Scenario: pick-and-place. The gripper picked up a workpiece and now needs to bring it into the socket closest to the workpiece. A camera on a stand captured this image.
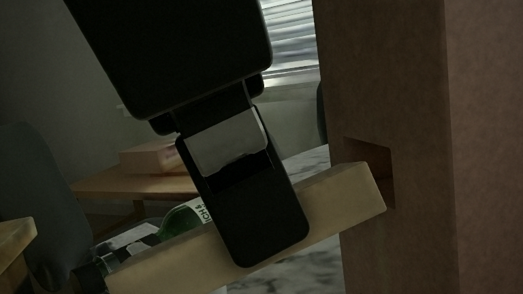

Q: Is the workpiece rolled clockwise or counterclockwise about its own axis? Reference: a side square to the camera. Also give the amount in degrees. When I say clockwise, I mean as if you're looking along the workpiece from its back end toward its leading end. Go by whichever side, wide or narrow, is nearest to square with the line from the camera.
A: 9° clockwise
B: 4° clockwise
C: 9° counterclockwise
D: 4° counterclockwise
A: A
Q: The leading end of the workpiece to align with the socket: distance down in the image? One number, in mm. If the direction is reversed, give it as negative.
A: -4.1
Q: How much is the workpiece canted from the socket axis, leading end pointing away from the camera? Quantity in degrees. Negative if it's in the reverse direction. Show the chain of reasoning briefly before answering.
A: If it were straight, the workpiece would be seen about 63° from end-on
It's seen about 73° from end-on
Its back end leans 73 - 63 = 10° farther from the camera, so its leading end points closer to the camera
Answer: -10
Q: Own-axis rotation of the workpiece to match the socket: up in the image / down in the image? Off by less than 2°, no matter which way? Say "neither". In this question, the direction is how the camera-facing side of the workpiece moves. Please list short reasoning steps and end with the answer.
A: Across its leading end, its midline runs from (352, 161) to (372, 206)
Matched to the socket, that would run from (354, 162) to (369, 205)
So it's rolled about 15° up in the image
Answer: down
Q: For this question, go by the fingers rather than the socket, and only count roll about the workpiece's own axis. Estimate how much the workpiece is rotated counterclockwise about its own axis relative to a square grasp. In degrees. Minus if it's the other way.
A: 12
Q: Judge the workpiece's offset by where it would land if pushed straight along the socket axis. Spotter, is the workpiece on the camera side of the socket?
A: Yes
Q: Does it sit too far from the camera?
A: No.
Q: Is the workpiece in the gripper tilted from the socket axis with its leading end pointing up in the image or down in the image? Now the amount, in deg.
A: 10° up
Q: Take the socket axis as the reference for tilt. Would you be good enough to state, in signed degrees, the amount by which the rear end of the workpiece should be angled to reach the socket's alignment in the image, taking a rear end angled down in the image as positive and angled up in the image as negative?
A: -10°
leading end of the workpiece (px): (362, 184)
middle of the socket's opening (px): (366, 169)
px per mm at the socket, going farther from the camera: 1.5
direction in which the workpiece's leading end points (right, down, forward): [0.91, -0.39, 0.10]
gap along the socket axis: 8.2 mm
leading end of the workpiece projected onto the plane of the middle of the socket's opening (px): (385, 178)
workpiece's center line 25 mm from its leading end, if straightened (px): (284, 202)
